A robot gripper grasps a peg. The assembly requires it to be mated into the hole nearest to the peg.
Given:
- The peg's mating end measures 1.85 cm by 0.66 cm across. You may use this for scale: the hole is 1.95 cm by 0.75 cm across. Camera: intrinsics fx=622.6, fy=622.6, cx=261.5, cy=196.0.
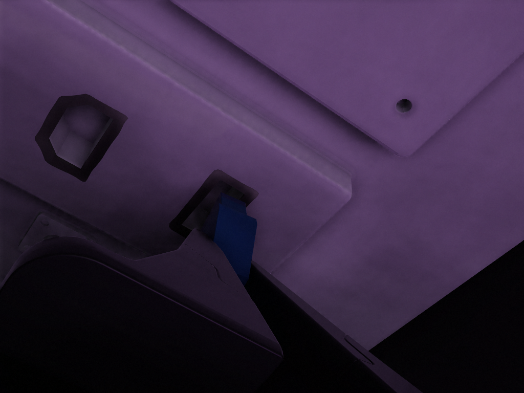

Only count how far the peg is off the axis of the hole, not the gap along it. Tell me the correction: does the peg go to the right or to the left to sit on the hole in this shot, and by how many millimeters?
To the left, 2.0 millimeters
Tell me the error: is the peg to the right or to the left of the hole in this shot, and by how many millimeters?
To the right, 2.0 millimeters
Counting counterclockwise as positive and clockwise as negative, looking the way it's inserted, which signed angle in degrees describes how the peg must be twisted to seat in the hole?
-8°
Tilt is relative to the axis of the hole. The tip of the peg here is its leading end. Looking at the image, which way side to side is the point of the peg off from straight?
Left
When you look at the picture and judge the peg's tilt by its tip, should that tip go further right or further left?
The tip should go further right.
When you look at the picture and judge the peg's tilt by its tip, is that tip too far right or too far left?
The tip is too far left.
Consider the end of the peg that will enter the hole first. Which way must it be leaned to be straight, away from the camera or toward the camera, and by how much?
Toward the camera, 14°
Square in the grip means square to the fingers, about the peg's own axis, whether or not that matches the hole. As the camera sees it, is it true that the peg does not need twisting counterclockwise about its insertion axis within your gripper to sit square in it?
Yes
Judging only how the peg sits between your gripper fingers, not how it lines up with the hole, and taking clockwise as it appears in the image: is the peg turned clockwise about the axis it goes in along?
No
